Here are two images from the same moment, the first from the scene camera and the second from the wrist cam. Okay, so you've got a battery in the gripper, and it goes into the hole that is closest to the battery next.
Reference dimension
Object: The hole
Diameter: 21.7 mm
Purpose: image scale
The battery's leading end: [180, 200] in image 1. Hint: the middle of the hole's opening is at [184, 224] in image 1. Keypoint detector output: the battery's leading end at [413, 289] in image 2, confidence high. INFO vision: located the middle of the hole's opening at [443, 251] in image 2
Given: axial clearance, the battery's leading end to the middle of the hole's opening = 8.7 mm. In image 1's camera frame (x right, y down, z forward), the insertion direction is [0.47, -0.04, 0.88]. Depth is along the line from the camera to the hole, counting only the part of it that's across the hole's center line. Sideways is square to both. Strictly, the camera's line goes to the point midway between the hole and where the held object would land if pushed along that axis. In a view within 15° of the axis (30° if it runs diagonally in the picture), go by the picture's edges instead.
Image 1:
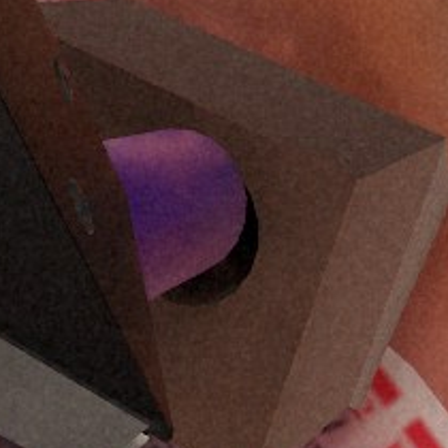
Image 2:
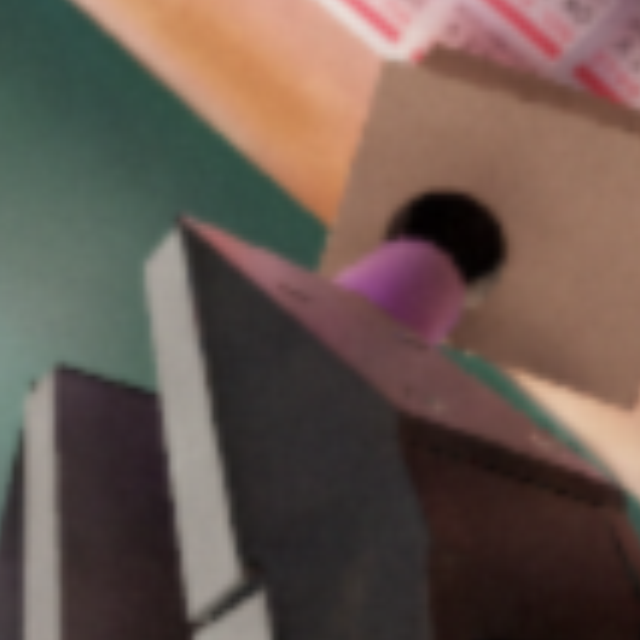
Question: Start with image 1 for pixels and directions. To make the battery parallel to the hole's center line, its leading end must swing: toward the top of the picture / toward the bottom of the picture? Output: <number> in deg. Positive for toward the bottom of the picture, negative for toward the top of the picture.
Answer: -0.6
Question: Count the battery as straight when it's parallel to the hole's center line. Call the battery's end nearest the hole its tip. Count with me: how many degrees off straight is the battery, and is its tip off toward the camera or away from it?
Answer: 10.0 degrees, away from the camera.
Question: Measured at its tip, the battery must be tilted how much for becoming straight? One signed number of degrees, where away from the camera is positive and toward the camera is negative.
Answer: -10.0°
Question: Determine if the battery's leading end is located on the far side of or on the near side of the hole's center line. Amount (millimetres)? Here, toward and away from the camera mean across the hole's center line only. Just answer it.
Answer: near side, 6.1 mm
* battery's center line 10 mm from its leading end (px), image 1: [149, 210]
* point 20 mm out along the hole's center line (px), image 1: [101, 259]
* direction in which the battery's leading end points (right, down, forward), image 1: [0.33, 0.04, 0.94]
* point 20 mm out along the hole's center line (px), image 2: [429, 268]
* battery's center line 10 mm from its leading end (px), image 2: [395, 305]
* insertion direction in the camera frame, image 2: [0.25, -0.10, 0.96]
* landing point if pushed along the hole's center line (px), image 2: [419, 281]
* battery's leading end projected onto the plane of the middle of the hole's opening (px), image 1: [213, 188]
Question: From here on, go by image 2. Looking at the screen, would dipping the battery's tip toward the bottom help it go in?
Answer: Yes
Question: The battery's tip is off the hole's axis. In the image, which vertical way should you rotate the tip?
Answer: Down
